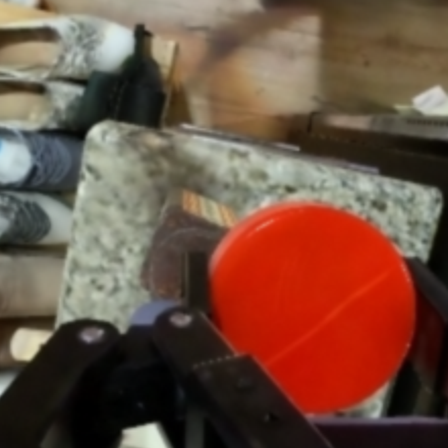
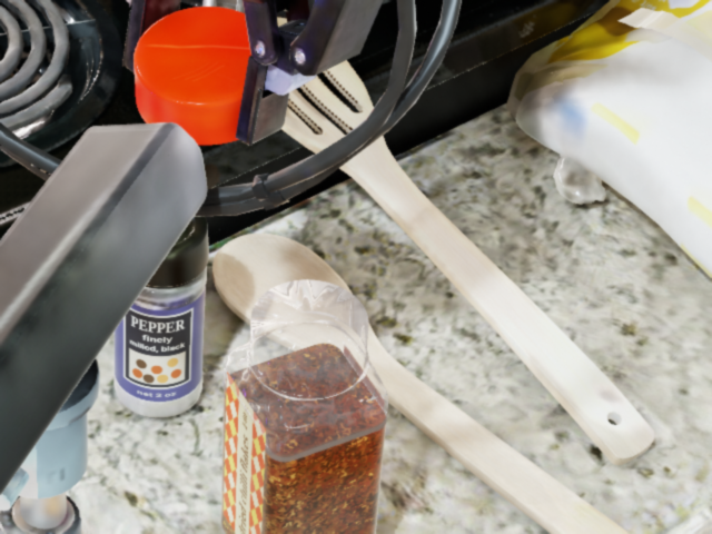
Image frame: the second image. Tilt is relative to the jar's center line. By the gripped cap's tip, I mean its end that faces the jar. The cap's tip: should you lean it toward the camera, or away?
toward
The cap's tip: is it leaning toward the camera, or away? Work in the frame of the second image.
away
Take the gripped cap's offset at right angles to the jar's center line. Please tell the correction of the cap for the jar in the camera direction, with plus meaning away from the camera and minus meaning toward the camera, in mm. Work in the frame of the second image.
+9 mm
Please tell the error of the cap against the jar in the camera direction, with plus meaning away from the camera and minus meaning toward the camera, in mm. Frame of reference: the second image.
-9 mm
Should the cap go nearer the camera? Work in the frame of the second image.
No
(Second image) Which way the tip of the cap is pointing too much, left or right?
It points too much to the right.
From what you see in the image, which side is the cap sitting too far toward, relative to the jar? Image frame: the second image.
The left
